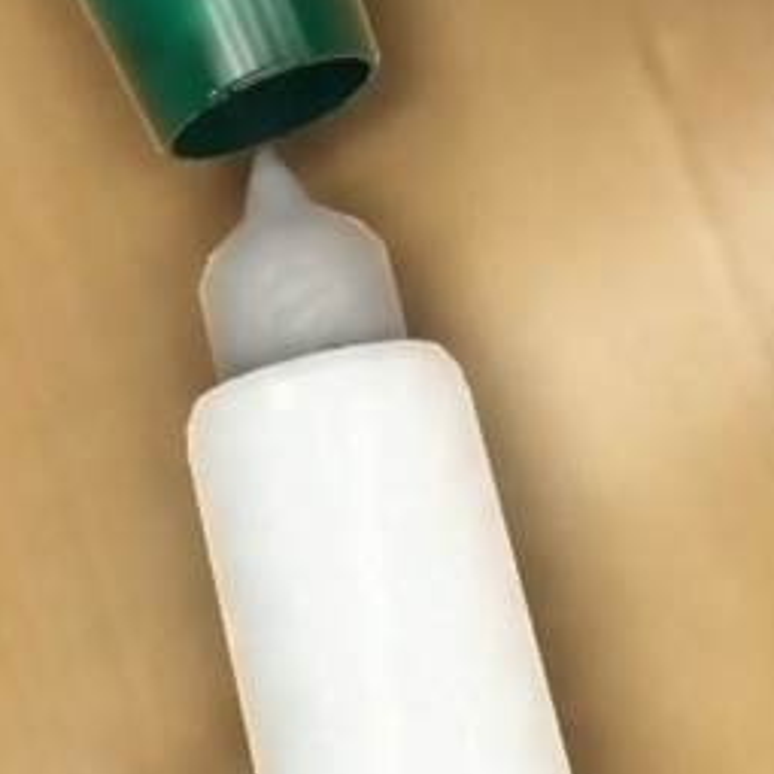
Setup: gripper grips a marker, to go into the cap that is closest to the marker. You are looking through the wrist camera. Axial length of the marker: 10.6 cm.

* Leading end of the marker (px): x=264, y=153
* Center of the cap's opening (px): x=271, y=109
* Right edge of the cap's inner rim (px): x=371, y=66
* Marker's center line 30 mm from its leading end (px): x=377, y=624
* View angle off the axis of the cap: 74.0°
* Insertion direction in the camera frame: [-0.38, -0.91, 0.18]
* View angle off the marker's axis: 71.0°
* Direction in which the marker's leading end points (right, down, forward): [-0.22, -0.94, 0.24]
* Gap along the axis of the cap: 3 mm
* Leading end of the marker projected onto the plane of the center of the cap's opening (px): x=246, y=110
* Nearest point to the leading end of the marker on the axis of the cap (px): x=289, y=151
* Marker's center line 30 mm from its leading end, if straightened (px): x=454, y=600
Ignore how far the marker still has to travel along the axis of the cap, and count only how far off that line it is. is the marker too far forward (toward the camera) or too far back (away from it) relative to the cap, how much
too far forward, 2 mm
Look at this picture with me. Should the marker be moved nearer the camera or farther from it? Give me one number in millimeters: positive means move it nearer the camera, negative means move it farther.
-2 mm
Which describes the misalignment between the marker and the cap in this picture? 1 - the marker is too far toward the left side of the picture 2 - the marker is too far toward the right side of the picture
1
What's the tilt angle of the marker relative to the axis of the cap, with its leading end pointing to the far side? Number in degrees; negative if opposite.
4.5
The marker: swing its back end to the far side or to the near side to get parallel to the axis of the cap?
Far side
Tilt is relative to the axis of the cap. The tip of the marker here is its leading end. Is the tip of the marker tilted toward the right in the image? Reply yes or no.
yes
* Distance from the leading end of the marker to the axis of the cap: 3 mm
